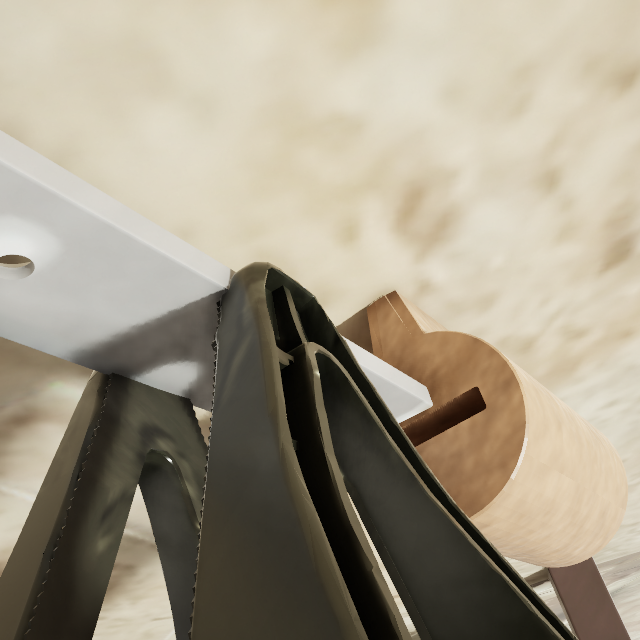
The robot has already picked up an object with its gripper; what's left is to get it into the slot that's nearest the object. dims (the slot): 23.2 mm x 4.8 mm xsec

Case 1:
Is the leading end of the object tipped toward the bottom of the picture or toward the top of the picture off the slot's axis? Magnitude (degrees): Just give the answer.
up, 0.1°
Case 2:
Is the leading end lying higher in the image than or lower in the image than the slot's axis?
lower
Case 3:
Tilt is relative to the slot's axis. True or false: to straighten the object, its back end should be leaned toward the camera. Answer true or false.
false
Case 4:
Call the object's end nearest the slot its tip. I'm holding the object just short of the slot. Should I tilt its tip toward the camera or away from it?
Toward the camera.
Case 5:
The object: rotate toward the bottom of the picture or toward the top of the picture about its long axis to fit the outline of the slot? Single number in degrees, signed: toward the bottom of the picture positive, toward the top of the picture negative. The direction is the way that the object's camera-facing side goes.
-2.2
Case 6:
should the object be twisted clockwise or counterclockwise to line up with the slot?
counterclockwise
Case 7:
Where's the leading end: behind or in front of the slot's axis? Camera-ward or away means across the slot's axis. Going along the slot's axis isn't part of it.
behind
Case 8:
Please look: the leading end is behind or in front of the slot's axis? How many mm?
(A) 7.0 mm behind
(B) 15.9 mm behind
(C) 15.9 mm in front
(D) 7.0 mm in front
A
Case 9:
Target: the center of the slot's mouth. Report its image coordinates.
x=428, y=426
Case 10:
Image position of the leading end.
x=379, y=422
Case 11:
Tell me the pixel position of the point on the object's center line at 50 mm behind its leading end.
x=201, y=339
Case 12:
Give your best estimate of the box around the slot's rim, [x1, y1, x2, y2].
[374, 385, 487, 465]
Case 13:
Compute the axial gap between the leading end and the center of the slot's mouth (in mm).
4.7 mm
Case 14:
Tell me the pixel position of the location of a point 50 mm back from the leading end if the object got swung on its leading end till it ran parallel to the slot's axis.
x=191, y=333
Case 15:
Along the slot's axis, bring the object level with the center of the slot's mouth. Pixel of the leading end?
x=391, y=428
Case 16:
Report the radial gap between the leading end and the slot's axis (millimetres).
7.8 mm
